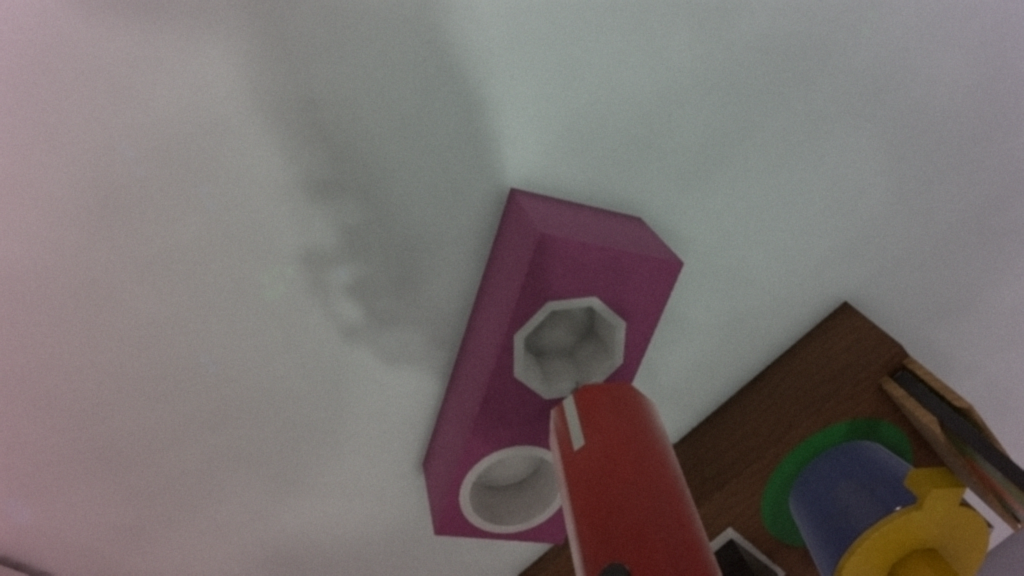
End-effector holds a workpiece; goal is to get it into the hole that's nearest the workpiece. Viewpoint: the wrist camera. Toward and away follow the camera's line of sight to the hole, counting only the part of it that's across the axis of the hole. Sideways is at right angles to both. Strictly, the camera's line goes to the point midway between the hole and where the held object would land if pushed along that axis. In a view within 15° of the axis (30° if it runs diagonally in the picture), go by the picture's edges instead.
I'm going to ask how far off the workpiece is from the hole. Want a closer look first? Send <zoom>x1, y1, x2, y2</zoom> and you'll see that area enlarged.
<zoom>370, 146, 800, 576</zoom>
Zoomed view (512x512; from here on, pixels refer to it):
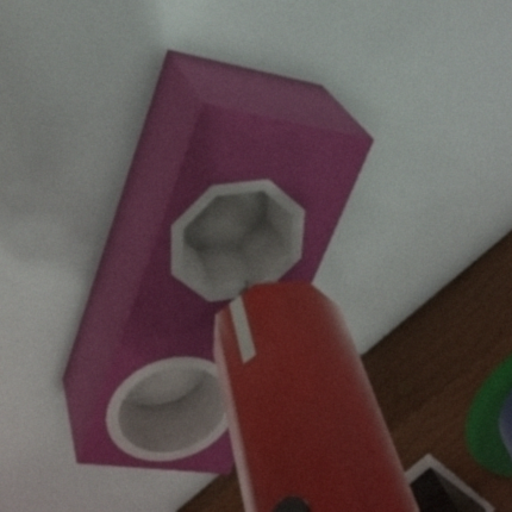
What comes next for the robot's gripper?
Swing the workpiece's back end 8 deg to the right and 2 deg nearer to the camera, pivoting on its leading end. Move the workpiece 3.0 mm nearer to the camera. Then push it straight in.
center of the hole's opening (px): (238, 242)
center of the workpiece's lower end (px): (265, 292)
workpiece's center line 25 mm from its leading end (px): (283, 355)
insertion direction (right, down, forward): [-0.21, -0.46, 0.86]
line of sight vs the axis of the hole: 36 deg
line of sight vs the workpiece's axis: 43 deg
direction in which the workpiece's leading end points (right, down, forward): [-0.10, -0.55, 0.83]
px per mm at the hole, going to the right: 3.3
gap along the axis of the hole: 23.6 mm
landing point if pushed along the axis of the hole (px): (242, 249)
